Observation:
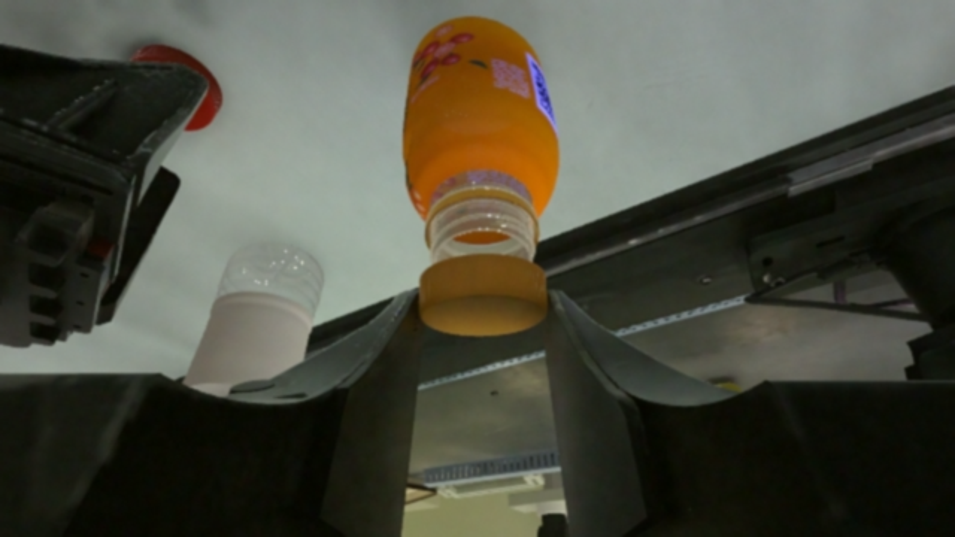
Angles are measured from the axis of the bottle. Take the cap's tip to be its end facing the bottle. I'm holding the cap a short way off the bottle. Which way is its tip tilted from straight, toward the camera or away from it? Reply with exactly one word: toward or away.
toward

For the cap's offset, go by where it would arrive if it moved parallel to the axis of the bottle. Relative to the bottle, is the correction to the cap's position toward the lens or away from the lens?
Away from the lens

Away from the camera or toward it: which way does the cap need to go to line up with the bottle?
away
